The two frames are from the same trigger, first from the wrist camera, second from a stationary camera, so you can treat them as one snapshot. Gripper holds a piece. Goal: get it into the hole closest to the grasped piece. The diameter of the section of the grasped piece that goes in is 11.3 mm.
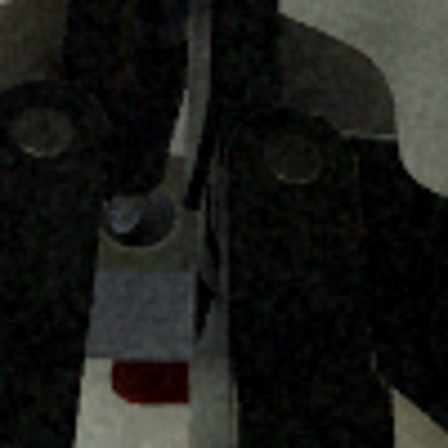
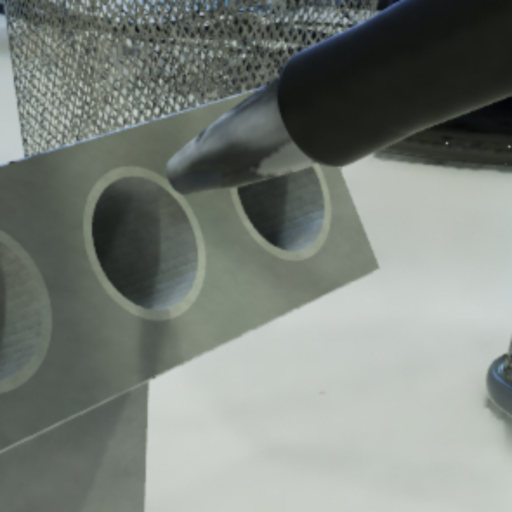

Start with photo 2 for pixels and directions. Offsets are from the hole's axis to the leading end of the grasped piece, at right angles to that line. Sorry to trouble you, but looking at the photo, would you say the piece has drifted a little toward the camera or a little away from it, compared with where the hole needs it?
away
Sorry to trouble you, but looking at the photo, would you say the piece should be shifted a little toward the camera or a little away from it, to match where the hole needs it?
toward
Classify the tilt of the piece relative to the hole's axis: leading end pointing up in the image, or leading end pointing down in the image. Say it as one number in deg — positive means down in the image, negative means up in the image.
0.5
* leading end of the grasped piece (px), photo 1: (122, 222)
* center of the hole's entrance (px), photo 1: (136, 212)
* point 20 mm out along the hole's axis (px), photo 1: (147, 155)
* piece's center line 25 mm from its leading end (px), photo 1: (134, 148)
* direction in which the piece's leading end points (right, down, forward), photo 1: [-0.15, 0.60, 0.78]
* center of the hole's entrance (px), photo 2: (146, 242)
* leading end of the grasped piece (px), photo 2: (181, 175)
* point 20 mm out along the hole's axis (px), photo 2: (284, 185)
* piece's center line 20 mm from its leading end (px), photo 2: (324, 108)
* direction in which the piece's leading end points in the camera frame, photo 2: [-0.63, 0.26, 0.73]
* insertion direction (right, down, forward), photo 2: [-0.63, 0.25, 0.73]
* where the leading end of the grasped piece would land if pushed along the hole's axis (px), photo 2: (148, 190)
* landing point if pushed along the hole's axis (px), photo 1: (120, 236)
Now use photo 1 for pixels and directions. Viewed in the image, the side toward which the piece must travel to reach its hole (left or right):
Right
